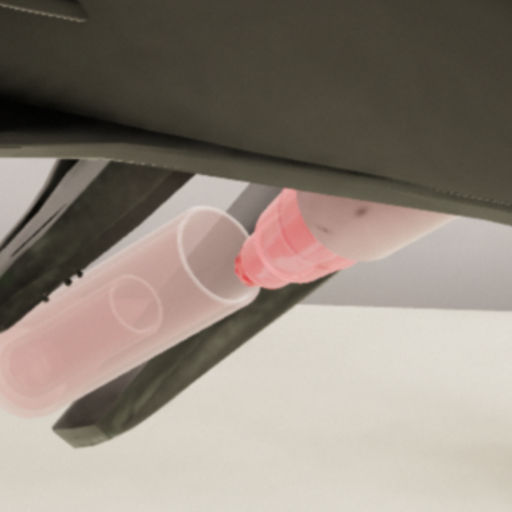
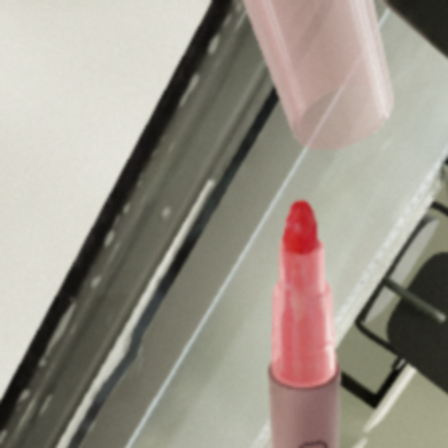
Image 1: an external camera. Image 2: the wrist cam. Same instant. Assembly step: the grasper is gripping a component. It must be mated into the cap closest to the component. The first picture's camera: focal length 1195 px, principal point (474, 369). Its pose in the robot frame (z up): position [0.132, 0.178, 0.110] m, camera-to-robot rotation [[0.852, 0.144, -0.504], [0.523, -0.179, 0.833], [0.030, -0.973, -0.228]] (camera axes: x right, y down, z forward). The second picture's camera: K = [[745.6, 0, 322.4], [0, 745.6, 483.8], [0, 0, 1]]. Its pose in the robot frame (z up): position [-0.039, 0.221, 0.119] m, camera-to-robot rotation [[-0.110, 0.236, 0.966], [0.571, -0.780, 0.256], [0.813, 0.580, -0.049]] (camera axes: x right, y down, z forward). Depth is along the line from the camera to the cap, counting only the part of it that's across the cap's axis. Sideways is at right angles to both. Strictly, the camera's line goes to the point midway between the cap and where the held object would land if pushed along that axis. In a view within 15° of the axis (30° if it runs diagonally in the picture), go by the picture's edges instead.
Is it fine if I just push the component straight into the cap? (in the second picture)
Not yet. Tilt the component's back end 19 degrees right and 14 degrees away from the camera, pivoting on its leading end. Move the component 8.2 mm right. Then slide it straight in.
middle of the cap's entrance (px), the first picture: (220, 255)
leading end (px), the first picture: (245, 273)
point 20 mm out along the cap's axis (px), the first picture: (344, 184)
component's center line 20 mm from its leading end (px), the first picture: (322, 218)
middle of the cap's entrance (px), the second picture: (342, 114)
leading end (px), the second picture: (301, 201)
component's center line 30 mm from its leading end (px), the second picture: (305, 389)
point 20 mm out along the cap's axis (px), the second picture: (378, 240)
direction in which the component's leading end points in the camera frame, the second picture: [0.00, -0.73, -0.69]
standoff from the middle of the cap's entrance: 8.5 mm
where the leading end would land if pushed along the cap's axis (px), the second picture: (280, 145)
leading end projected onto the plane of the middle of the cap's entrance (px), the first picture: (193, 301)
